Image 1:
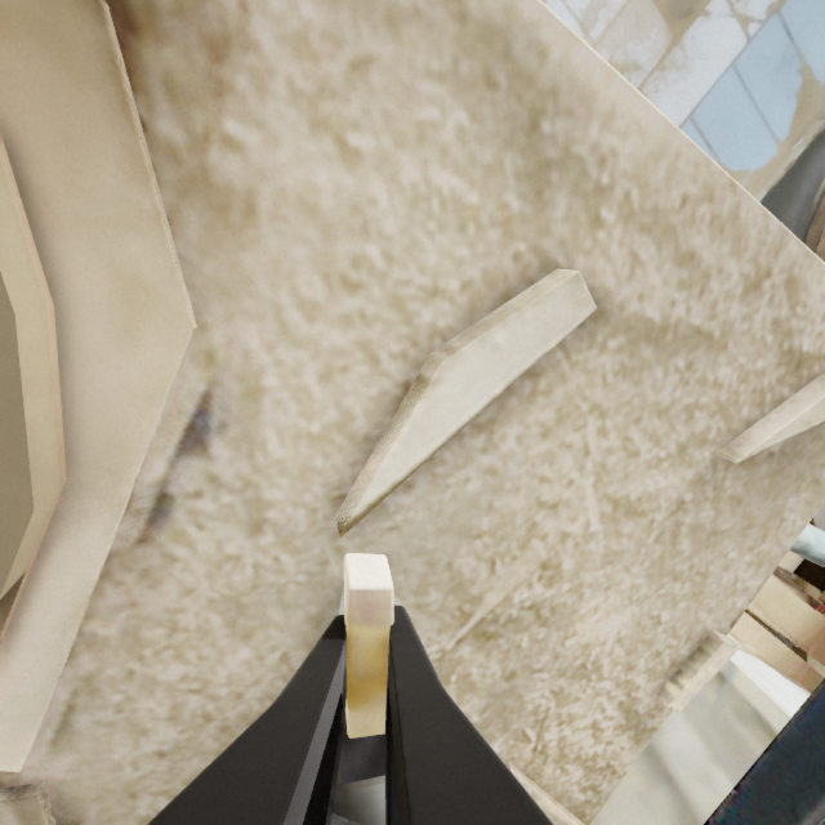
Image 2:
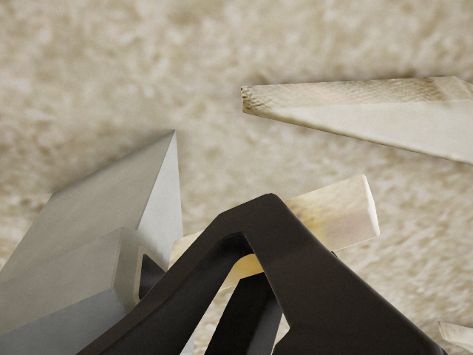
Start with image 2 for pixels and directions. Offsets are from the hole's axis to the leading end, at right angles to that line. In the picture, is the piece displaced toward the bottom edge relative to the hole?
No
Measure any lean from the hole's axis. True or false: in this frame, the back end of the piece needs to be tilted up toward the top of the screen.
True
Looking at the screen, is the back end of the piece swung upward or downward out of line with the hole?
downward
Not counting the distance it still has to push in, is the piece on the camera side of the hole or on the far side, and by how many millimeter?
On the far side, 3.4 mm.
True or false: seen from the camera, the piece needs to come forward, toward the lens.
True
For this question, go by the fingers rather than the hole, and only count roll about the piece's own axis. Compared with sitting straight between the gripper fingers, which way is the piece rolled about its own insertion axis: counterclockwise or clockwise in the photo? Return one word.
counterclockwise
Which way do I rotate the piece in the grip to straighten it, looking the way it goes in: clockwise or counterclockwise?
clockwise
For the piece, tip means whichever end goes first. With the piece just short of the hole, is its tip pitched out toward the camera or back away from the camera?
Back away from the camera
